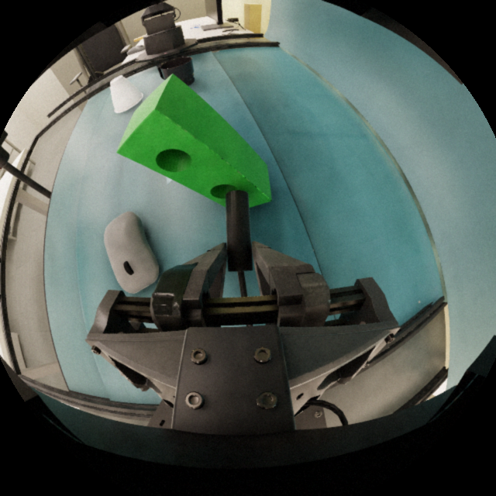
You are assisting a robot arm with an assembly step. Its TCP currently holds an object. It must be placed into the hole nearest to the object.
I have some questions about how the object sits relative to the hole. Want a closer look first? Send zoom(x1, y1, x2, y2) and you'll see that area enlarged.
zoom(170, 160, 280, 270)
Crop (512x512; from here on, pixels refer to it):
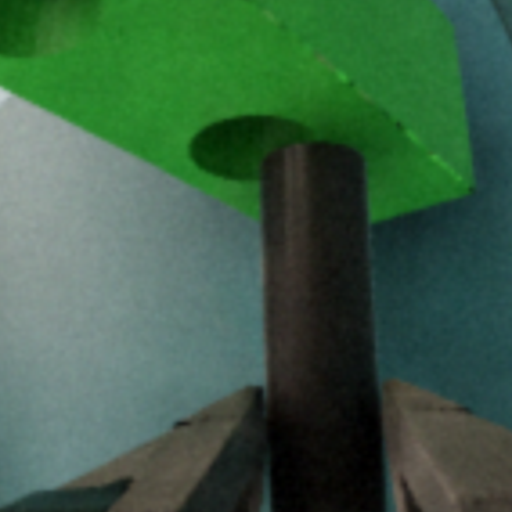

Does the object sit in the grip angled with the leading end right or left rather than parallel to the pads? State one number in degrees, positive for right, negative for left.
0

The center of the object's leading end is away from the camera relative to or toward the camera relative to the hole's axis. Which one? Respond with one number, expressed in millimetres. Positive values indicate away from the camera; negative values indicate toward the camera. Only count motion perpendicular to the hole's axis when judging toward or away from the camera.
-1.0

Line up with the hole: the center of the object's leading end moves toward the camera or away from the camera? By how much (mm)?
1.0 mm away

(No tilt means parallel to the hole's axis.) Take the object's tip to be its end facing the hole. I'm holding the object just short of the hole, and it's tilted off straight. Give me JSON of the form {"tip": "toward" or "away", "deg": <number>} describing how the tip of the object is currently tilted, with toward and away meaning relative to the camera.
{"tip": "toward", "deg": 5}

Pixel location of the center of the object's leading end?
[312, 162]

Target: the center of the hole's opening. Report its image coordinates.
[255, 150]

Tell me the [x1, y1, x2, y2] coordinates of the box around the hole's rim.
[188, 114, 321, 181]

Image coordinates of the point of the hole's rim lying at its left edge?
[188, 153]

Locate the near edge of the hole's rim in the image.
[252, 114]

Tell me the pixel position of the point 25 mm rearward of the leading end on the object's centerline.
[317, 278]

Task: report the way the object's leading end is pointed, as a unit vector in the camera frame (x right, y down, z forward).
[-0.06, -0.99, 0.13]

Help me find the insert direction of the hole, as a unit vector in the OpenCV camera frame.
[-0.06, -0.97, 0.22]

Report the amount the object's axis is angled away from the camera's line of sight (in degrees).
66

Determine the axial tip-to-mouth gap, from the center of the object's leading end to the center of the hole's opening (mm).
4.0

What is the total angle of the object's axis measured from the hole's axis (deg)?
5
